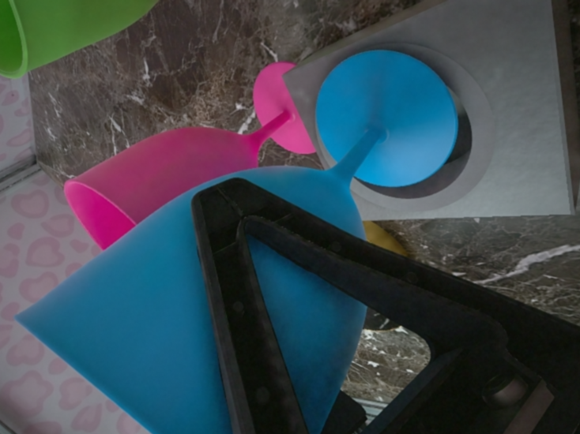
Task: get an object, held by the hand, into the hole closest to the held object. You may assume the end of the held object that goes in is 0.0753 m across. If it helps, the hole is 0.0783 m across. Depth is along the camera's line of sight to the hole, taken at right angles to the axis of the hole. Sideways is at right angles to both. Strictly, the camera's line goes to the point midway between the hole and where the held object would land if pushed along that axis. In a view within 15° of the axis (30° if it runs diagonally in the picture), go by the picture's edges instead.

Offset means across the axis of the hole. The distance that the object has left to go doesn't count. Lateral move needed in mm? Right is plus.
10 mm
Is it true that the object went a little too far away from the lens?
No
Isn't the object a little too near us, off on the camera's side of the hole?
Yes
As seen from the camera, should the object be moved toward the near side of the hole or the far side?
far
